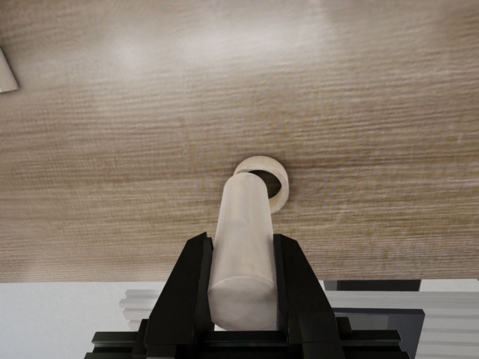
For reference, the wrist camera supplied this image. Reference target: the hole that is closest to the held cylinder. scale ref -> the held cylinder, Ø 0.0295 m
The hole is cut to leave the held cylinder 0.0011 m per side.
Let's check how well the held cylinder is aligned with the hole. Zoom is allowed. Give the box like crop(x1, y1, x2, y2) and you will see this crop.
crop(120, 100, 370, 350)
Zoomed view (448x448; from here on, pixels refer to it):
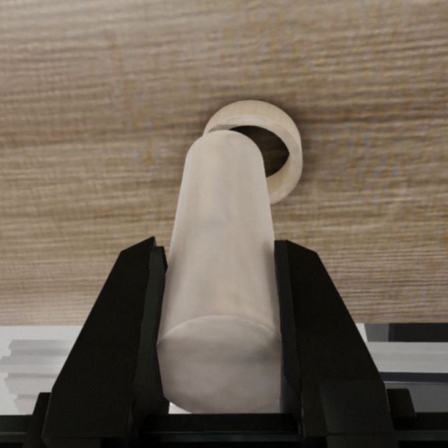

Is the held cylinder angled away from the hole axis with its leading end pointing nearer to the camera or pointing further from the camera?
further
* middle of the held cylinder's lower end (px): (224, 165)
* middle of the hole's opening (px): (248, 163)
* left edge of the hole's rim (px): (207, 156)
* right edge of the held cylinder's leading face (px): (262, 170)
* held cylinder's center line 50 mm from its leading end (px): (223, 245)
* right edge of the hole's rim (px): (290, 171)
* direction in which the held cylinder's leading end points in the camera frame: [0.03, -0.42, 0.91]
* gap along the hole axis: 5.1 mm
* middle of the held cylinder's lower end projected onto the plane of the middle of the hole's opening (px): (225, 159)
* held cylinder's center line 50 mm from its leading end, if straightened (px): (206, 248)
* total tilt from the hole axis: 6 degrees
